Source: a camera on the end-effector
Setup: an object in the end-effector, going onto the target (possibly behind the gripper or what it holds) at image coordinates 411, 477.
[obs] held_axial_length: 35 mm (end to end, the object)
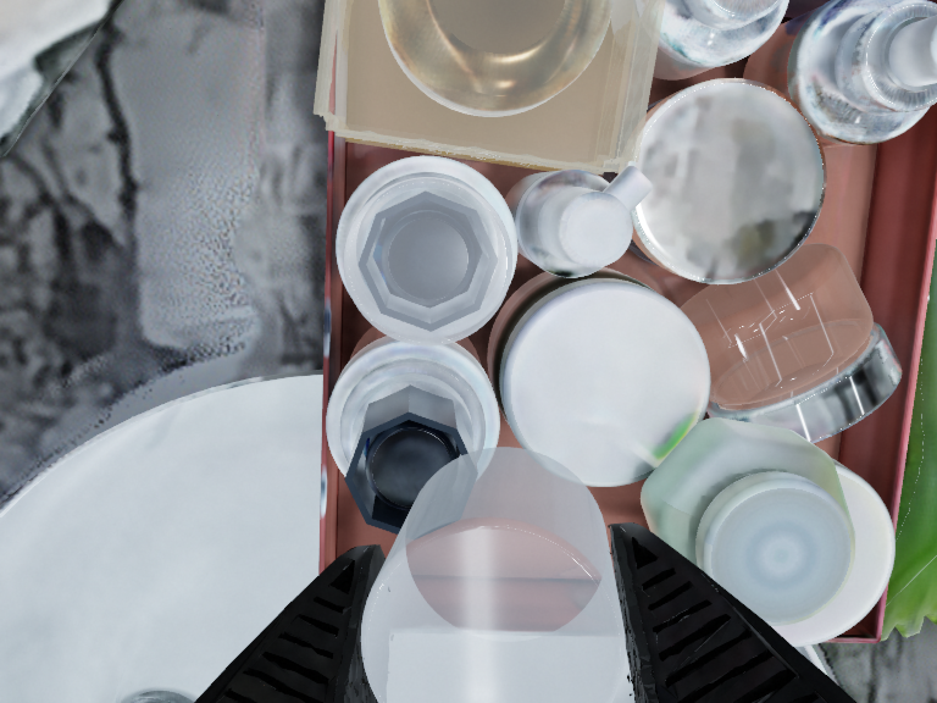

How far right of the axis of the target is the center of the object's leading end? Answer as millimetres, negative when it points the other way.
14.9

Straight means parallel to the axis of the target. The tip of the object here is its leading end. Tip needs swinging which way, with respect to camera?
Toward the camera.

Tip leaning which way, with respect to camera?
Away from the camera.

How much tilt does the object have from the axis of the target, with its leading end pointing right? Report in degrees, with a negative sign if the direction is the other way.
7.7

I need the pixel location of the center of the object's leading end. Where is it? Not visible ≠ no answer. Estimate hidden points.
(505, 545)

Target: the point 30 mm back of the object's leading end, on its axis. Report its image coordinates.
(493, 629)

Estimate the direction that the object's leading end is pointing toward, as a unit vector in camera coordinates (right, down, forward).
[0.09, -0.13, 0.99]

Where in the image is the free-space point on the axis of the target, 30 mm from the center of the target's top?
(409, 535)

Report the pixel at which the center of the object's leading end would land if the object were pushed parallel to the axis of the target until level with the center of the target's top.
(488, 471)
